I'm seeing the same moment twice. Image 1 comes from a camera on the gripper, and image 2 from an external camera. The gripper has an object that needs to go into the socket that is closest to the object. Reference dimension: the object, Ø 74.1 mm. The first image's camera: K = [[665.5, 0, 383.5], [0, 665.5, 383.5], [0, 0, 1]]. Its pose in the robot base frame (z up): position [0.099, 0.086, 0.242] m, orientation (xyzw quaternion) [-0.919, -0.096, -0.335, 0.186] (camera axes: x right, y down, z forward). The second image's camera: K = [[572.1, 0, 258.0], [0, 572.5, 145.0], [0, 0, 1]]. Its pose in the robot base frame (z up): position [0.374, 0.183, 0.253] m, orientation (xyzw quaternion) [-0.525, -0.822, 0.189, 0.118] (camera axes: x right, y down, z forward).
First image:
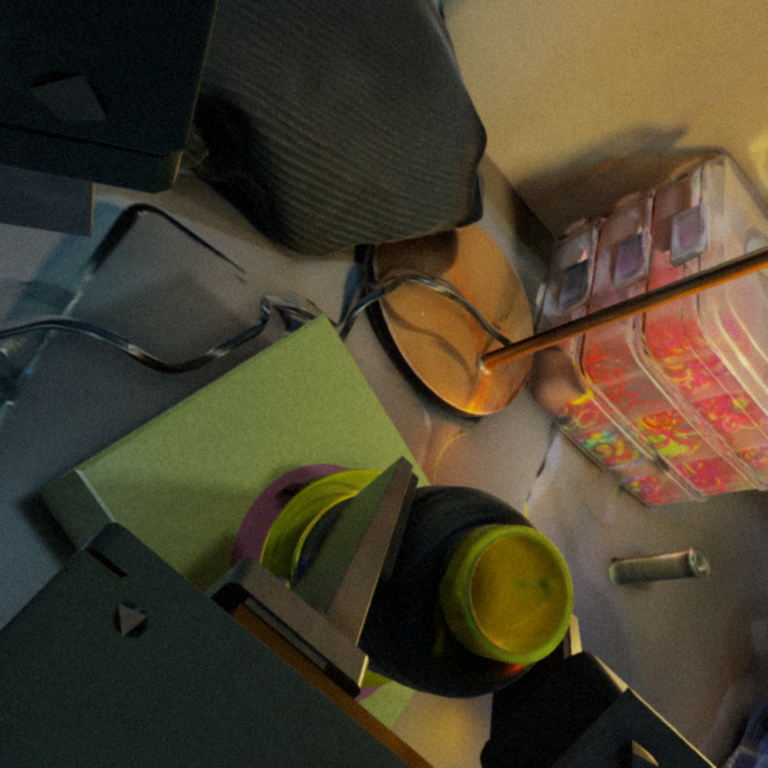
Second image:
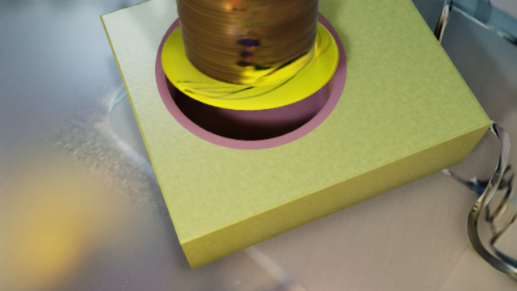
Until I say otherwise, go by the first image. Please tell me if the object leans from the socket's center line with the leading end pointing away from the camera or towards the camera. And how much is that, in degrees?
19 deg away
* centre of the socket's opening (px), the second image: (250, 63)
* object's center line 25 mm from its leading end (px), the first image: (390, 577)
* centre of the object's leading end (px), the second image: (250, 52)
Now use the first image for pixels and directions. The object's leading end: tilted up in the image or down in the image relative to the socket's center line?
up
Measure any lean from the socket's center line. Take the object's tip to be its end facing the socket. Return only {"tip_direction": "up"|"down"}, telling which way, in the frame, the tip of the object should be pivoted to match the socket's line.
{"tip_direction": "down"}
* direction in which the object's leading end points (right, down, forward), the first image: [-0.38, 0.22, 0.90]
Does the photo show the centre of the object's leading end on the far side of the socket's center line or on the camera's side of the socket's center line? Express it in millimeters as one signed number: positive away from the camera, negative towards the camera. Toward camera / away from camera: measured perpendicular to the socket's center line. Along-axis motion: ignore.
3
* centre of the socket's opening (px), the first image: (334, 579)
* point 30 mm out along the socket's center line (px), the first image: (389, 573)
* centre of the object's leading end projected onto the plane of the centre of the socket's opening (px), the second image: (250, 69)
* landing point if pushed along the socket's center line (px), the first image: (341, 577)
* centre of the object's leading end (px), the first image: (363, 574)
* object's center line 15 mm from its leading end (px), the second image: (249, 22)
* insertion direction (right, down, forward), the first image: [-0.65, 0.28, 0.71]
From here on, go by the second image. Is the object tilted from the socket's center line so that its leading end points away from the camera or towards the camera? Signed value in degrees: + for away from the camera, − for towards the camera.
-19
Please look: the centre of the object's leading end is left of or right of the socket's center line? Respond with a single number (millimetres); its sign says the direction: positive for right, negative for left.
0
